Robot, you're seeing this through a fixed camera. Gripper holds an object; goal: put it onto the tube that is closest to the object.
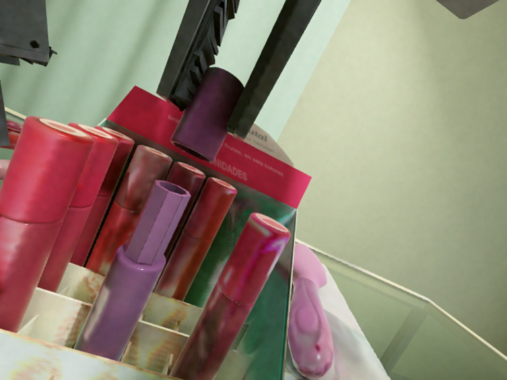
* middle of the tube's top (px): [173, 188]
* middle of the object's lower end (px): [191, 152]
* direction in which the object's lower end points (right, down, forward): [-0.41, 0.91, -0.09]
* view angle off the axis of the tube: 76 deg
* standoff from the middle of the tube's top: 13.5 mm
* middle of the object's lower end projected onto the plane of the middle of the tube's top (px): [177, 185]
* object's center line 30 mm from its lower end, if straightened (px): [227, 75]
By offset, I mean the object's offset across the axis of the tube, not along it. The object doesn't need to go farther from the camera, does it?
No, it doesn't.
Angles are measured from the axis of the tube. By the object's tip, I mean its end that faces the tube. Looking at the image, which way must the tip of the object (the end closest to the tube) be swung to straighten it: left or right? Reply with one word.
right
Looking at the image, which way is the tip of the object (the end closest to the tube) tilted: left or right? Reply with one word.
left
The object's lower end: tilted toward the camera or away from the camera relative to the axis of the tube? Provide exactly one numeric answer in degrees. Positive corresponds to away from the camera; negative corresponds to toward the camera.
-12
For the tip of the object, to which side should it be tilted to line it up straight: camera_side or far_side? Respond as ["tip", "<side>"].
["tip", "far_side"]
